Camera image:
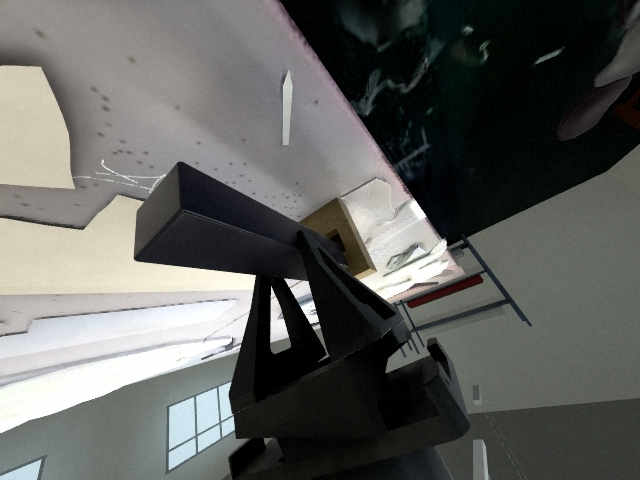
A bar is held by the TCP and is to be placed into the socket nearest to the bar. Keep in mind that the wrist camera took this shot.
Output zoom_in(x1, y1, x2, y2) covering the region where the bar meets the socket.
zoom_in(230, 120, 440, 330)
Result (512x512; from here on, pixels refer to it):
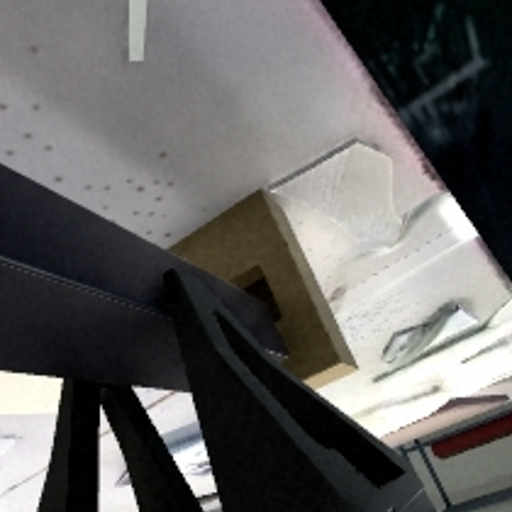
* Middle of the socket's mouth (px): (236, 309)
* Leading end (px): (243, 348)
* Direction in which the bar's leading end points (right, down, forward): [0.50, 0.24, 0.83]
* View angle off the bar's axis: 28°
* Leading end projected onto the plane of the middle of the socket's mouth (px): (249, 350)
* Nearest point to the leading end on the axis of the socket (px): (229, 306)
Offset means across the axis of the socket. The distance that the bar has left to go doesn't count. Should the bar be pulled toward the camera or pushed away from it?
pushed
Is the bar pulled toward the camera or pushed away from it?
pulled
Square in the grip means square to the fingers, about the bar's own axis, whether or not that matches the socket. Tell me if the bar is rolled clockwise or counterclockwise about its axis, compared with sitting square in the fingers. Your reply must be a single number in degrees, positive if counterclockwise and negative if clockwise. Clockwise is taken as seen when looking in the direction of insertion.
-2
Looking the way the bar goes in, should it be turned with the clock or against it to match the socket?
With it
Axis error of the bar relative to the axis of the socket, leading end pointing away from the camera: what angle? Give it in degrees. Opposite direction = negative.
0
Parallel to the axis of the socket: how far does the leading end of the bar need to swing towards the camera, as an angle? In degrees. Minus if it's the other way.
0
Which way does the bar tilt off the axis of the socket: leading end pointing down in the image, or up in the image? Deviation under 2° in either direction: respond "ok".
ok
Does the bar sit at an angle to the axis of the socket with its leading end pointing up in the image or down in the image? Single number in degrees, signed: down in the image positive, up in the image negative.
0
